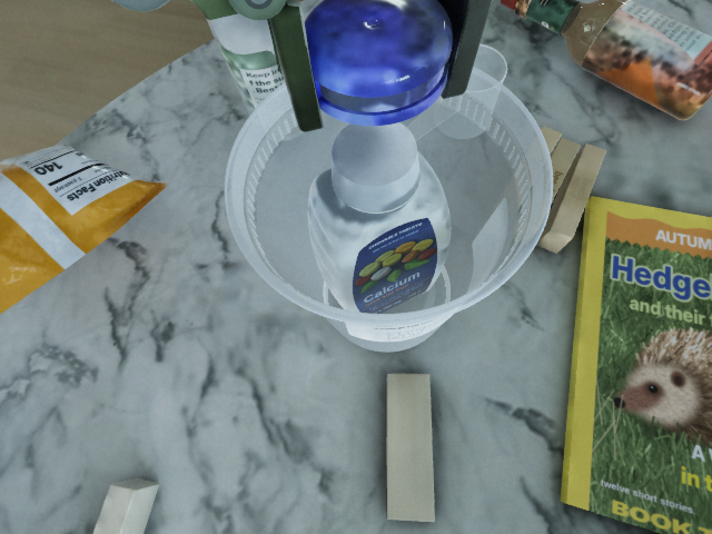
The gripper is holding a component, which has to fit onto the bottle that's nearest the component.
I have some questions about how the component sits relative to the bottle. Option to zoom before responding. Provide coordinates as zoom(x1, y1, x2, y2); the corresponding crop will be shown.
zoom(260, 10, 500, 250)
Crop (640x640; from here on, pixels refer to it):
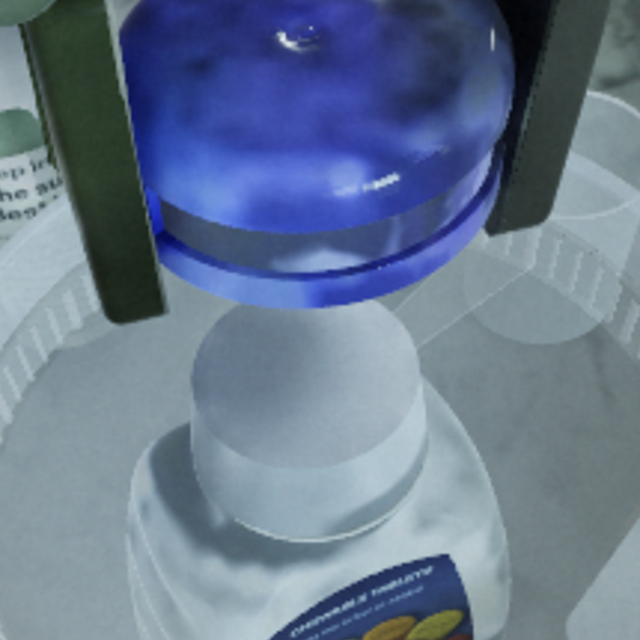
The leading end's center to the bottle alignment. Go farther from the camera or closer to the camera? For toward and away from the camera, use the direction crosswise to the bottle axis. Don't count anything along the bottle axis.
Closer
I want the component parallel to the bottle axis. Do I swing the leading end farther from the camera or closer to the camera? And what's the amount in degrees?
Farther, 4 deg
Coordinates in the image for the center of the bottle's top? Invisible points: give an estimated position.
(304, 372)
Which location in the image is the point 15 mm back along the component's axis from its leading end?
(305, 35)
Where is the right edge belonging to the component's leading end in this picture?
(498, 159)
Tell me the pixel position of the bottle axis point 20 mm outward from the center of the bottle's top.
(298, 259)
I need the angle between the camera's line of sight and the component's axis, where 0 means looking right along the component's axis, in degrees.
52 deg
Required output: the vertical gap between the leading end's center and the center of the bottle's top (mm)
30 mm
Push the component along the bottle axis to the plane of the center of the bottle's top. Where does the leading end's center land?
(317, 358)
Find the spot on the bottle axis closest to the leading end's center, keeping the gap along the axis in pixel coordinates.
(294, 189)
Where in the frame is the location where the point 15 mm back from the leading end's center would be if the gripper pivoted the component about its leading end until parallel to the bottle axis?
(305, 42)
